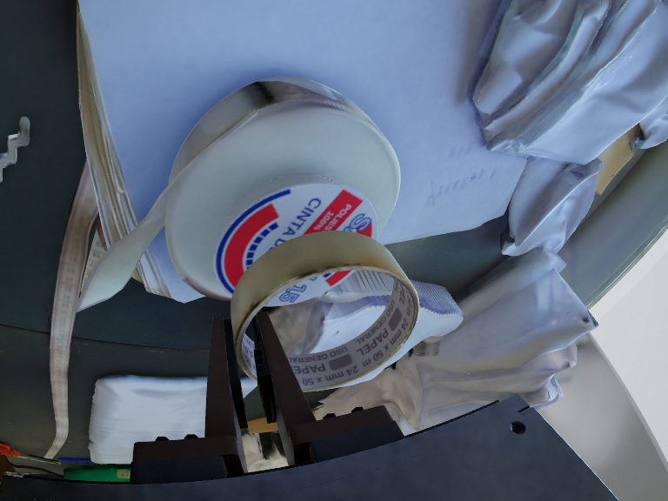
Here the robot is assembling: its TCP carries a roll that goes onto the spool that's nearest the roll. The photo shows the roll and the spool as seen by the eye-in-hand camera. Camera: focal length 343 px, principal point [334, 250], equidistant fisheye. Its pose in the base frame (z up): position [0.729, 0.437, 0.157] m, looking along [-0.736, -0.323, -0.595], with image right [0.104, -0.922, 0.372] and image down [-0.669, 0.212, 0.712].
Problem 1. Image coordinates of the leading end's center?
[318, 304]
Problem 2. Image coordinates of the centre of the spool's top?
[300, 255]
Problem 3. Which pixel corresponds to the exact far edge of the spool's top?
[318, 297]
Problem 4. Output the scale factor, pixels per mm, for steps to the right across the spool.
2.2
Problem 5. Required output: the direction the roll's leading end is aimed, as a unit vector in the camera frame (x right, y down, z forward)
[-0.29, -0.58, 0.76]
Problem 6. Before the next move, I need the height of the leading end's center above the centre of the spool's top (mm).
20.5
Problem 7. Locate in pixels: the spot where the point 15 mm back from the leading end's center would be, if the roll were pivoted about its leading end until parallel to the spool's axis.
[330, 331]
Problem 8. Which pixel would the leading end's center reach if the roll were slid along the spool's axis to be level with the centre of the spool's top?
[304, 270]
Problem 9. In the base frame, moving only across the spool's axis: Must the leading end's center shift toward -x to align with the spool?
No
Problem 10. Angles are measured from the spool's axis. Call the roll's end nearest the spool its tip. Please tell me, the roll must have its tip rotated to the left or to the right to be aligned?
To the left.
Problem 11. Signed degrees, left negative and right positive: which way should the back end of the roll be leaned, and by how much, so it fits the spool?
+2.4°
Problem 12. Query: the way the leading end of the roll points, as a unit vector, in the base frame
[-0.20, -0.10, -0.97]
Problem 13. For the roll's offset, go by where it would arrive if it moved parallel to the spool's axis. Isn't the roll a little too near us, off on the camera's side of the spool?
No
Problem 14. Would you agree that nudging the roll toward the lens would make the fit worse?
No
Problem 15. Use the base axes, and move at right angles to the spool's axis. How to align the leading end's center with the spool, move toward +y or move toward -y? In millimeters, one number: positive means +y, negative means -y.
2.4
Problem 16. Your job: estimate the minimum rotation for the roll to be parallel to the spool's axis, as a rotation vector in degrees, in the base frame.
[6, -12, 0]
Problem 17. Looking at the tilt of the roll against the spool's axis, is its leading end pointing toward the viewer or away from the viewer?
Away
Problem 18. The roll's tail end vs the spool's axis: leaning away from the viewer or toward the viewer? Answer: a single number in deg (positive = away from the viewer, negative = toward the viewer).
-12.9
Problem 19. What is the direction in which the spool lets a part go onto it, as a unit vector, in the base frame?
[0.00, 0.00, -1.00]
